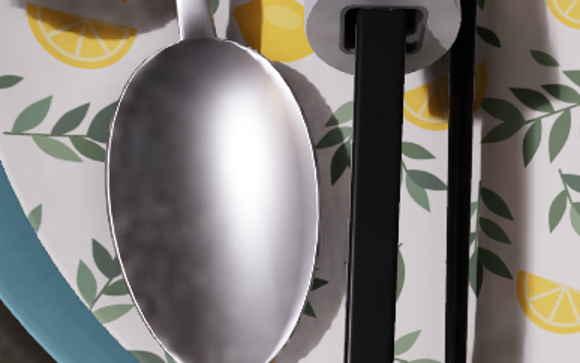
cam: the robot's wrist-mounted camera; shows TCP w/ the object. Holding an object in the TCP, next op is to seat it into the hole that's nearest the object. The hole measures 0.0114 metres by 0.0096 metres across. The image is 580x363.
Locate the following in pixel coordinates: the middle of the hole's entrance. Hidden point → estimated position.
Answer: (382, 31)

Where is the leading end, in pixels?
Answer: (381, 15)

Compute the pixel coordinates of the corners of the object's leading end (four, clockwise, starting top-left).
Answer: (357, 4), (408, 8), (403, 26), (355, 23)

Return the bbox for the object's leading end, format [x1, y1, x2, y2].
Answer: [355, 4, 408, 26]

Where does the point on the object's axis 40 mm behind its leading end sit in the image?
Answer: (370, 296)

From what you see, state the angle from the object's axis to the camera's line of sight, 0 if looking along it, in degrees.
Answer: 63.2°

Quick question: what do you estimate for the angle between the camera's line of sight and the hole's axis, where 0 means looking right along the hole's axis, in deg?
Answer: 52.3°

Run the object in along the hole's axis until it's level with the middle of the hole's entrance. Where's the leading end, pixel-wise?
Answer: (381, 11)

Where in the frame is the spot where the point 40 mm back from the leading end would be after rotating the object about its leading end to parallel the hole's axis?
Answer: (389, 283)

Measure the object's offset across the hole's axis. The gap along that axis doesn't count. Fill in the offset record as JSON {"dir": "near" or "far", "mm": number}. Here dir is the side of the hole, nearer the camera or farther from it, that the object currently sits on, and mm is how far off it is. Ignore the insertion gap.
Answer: {"dir": "near", "mm": 4.2}

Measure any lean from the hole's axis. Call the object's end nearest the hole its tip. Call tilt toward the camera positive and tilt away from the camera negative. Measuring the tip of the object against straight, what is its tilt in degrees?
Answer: +11.9°

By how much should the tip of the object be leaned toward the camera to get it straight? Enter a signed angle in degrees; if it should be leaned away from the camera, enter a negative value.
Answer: -11.9°

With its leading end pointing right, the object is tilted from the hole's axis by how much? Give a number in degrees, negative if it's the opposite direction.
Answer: 3.8

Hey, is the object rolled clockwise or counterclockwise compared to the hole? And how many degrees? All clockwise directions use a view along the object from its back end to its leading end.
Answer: Clockwise, 1.2°
